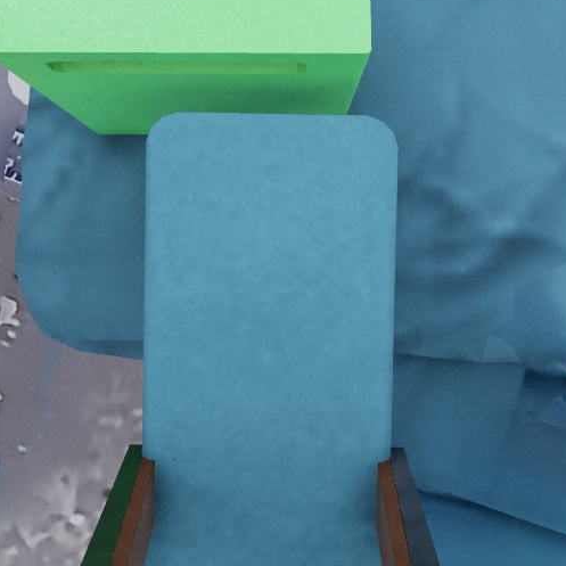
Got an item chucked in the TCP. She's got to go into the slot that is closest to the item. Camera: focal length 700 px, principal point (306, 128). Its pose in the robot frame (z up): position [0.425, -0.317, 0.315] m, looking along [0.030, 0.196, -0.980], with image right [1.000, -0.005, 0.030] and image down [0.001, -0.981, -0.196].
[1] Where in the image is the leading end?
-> (273, 113)
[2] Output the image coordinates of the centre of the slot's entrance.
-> (178, 67)
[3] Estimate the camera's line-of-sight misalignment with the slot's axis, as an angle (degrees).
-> 74°
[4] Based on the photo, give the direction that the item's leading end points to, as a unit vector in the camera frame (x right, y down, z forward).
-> [0.02, -1.00, -0.04]
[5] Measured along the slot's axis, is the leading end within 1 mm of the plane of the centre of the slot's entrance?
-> no
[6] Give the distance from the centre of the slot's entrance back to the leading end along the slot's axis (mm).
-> 10.4 mm
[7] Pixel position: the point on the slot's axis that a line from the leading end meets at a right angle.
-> (177, 111)
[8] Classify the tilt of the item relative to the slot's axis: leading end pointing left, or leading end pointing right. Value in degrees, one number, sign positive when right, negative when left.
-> 0
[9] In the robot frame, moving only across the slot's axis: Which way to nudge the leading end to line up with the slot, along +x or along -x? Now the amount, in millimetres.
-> -x, 22.0 mm
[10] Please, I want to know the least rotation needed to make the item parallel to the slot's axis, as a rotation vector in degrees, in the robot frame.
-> [-13, 0, 1]
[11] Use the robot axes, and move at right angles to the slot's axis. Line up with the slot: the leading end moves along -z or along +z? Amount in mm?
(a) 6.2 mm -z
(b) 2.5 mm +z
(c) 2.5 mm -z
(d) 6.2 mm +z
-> b
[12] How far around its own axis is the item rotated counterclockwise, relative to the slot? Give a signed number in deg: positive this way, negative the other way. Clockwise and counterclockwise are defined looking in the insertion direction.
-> 0
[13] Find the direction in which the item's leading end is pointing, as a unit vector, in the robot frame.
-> [0.02, 0.97, 0.23]
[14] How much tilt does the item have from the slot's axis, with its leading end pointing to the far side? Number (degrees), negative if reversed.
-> -13
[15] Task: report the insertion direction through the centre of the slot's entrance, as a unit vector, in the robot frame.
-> [0.00, 1.00, 0.00]
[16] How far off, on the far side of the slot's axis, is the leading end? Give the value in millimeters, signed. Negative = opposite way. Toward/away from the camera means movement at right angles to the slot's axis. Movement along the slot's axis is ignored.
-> 0.6
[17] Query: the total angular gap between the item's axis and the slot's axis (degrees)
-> 13°
